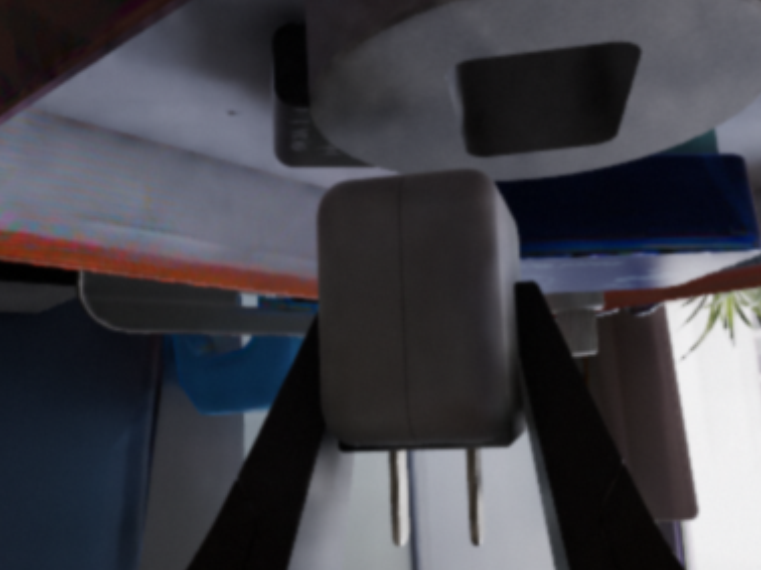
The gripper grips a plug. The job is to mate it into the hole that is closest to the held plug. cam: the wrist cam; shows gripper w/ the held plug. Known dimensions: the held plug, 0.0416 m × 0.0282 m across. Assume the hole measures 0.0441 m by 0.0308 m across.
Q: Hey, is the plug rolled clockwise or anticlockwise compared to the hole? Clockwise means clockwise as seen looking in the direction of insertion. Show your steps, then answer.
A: Across its leading end, its midline runs from (357, 201) to (499, 188)
Matched to the hole, that would run from (355, 200) to (500, 189)
So it's rolled about 5° anticlockwise
Answer: anticlockwise
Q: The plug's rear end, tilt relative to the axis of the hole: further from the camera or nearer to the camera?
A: further
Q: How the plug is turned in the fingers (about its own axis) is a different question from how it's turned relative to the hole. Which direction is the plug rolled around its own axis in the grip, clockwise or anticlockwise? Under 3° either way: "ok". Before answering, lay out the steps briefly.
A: Across its leading end, its midline runs from (357, 201) to (499, 188)
Square in the fingers, that would run from (354, 199) to (500, 190)
So it's rolled about 7° anticlockwise
Answer: anticlockwise
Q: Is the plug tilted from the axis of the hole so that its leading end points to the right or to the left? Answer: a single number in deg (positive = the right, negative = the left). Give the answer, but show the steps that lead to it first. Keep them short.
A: Leading end at (427, 195)
50 mm back along its center line: (440, 487)
If it were straight, that would be at (448, 488)
The difference has a component of 9.4 px to the left
At about 6.02 px/mm, that's 9.4 / 6.02 = 1.6 mm
Its rear end leans asin(1.6 / 50) = 2° that way, so its leading end points to the right
Answer: 2
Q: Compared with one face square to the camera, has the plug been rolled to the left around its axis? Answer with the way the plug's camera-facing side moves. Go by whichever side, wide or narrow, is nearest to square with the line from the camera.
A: yes
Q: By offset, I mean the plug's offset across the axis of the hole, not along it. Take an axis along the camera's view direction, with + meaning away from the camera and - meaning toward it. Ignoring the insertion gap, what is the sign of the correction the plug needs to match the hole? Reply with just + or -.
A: +
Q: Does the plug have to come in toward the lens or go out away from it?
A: out
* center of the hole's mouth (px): (541, 109)
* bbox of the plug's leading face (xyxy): [321, 159, 510, 221]
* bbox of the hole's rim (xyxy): [441, 37, 645, 159]
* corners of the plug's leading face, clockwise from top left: (321, 176), (484, 159), (510, 209), (384, 221)
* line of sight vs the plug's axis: 76°
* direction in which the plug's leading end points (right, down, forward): [-0.05, -0.99, 0.12]
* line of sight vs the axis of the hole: 67°
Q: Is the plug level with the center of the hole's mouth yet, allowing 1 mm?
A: no
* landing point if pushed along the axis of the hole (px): (421, 116)
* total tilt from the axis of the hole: 3°
